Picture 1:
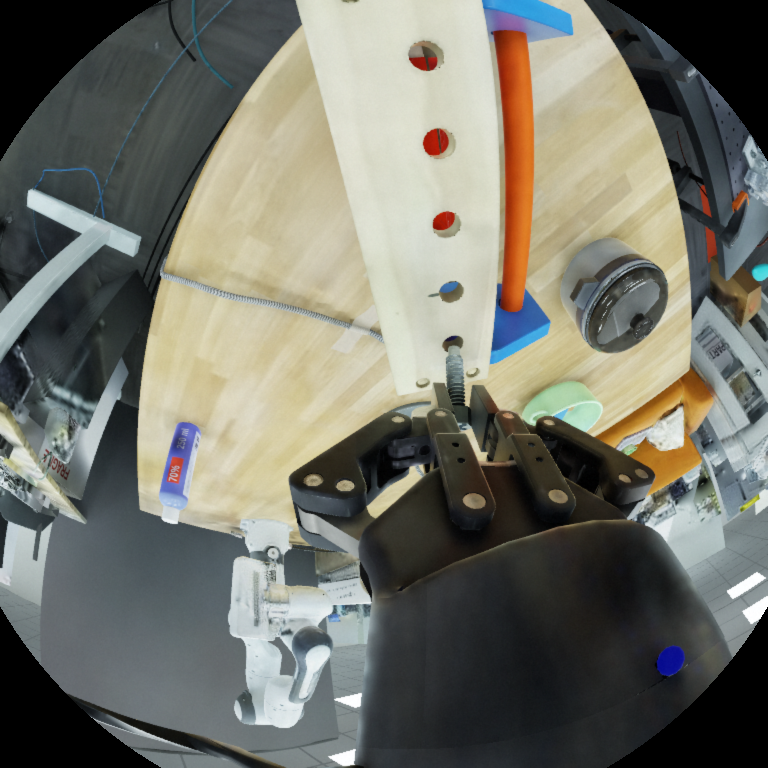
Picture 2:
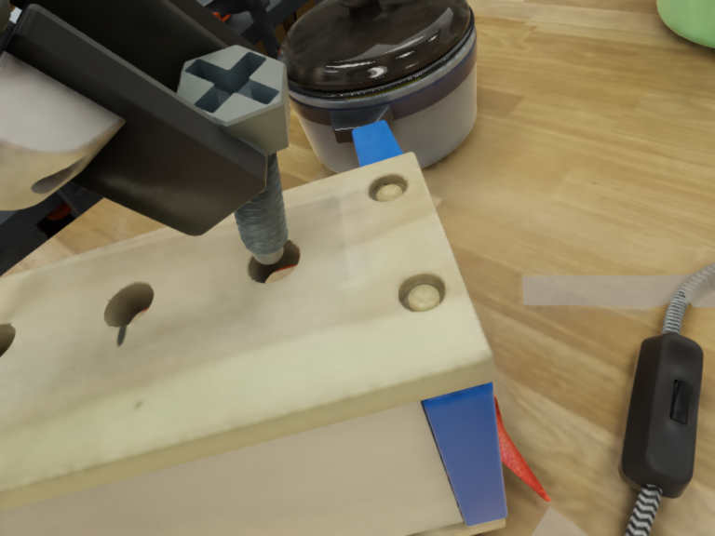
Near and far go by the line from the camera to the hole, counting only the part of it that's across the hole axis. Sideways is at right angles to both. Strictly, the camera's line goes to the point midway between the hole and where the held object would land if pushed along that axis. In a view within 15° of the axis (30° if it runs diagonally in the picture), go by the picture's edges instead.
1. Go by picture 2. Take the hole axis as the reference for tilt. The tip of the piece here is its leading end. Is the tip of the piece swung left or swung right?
It's swung left.
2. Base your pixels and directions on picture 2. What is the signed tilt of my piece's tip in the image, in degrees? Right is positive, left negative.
-9.6°
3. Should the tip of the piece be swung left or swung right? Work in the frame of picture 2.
It should be swung right.
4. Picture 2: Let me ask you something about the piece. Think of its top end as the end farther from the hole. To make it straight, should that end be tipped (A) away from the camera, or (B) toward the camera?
A
